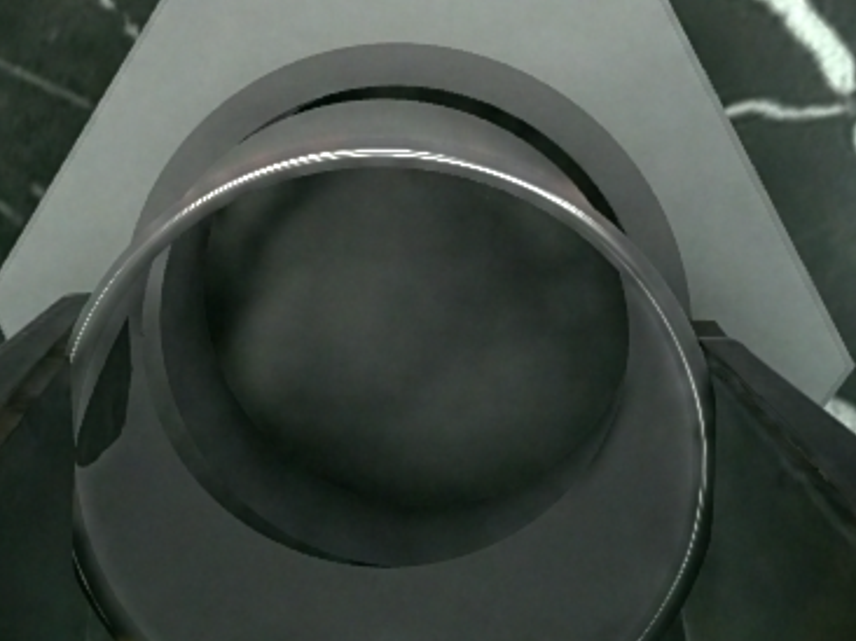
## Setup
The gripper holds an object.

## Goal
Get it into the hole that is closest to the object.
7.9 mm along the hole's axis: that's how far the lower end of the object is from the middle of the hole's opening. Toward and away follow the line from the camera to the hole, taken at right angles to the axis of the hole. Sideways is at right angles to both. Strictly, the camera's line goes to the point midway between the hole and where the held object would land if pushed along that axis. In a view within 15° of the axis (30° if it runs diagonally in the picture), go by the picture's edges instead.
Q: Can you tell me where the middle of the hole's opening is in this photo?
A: [396, 330]
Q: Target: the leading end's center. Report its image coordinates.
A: [383, 343]
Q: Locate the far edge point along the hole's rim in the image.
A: [287, 534]
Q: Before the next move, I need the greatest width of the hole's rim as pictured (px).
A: 494 px
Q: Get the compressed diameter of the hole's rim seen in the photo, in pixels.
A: 473 px
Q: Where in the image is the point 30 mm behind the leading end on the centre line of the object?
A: [381, 450]
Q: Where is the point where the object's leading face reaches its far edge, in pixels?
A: [275, 545]
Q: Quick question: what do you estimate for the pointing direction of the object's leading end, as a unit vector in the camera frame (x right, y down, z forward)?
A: [0.05, -0.19, 0.98]
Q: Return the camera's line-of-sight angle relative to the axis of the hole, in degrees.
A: 15 degrees
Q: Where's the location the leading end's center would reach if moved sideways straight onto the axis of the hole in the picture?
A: [388, 346]
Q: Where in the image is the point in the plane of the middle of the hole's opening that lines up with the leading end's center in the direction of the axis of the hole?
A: [391, 327]
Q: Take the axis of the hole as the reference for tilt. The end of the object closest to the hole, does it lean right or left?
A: It leans left.
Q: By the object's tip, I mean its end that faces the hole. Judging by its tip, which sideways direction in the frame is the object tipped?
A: Left
